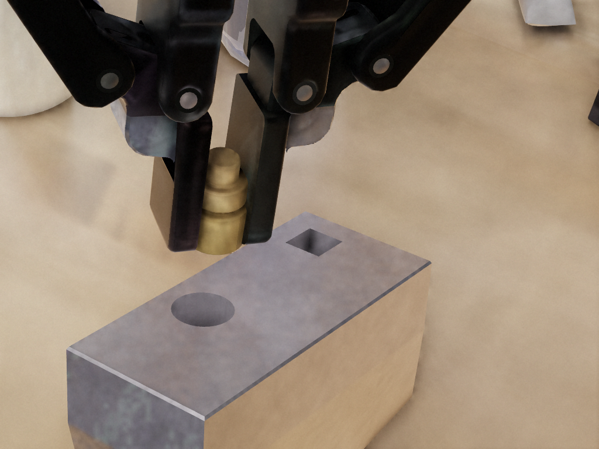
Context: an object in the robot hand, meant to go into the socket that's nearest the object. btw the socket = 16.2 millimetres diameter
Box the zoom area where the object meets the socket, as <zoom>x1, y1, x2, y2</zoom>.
<zoom>60, 50, 380, 370</zoom>
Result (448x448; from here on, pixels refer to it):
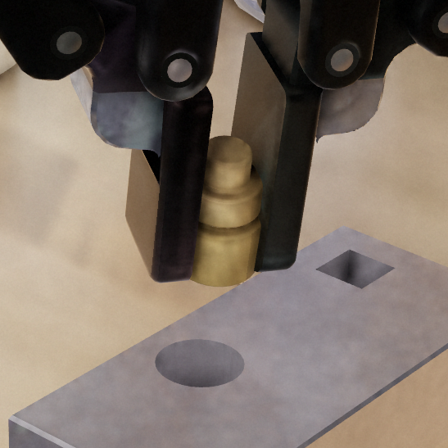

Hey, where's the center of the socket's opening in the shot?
(199, 362)

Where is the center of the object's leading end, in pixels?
(214, 259)

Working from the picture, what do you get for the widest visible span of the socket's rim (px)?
90

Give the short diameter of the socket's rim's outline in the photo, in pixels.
48

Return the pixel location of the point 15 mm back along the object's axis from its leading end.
(223, 192)

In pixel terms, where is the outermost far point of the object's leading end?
(216, 231)

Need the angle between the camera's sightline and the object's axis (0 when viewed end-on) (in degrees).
50

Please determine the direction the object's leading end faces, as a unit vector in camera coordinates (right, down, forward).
[-0.14, 0.76, 0.63]

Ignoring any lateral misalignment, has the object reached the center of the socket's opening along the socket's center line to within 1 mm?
No

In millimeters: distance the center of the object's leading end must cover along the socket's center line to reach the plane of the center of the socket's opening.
20 mm

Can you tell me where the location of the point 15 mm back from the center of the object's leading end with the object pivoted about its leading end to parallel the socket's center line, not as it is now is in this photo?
(217, 182)

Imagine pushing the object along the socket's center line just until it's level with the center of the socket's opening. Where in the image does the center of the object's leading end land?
(211, 358)

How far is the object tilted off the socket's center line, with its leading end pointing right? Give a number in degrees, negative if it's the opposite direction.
-4

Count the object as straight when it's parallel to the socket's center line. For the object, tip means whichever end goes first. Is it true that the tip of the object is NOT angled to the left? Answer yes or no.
no

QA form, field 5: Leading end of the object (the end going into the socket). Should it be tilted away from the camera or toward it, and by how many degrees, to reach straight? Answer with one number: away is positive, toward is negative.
-11°

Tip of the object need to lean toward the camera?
Yes

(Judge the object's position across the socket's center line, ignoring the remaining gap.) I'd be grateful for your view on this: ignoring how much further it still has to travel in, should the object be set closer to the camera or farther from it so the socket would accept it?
closer
